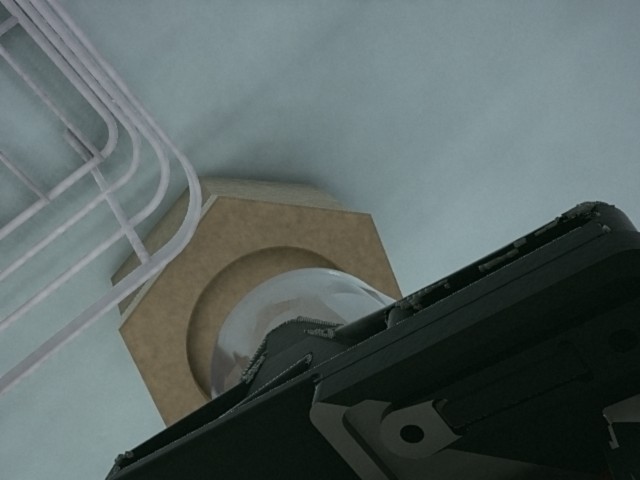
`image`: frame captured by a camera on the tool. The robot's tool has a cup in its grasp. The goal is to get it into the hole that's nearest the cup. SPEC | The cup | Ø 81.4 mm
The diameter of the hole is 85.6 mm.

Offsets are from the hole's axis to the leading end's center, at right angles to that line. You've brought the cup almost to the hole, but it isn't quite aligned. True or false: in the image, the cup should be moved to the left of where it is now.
True
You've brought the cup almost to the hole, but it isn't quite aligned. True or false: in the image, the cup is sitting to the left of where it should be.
False
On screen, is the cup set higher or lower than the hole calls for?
lower
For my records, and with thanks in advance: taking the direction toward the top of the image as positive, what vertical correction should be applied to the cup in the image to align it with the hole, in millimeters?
+3.5 mm
